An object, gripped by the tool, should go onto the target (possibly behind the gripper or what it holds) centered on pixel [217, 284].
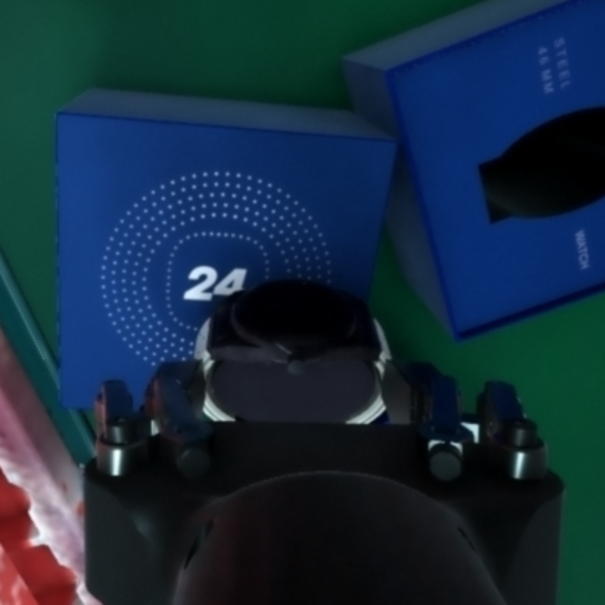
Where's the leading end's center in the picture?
(290, 285)
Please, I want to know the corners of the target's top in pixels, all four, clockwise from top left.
(53, 110), (400, 140), (346, 420), (58, 409)
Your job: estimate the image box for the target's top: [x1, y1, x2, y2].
[53, 110, 400, 420]
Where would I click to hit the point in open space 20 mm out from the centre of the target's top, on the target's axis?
(219, 306)
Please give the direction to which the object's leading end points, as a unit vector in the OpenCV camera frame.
[0.03, -0.48, 0.88]
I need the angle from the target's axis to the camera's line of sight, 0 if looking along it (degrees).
25
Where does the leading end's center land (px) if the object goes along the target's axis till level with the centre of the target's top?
(286, 275)
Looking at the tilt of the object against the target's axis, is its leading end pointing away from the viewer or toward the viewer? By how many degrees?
6 degrees toward
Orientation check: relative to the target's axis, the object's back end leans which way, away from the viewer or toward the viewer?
Away
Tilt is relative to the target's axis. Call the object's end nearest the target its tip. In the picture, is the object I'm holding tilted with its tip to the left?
No
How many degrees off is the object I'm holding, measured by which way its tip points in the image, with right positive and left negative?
7°
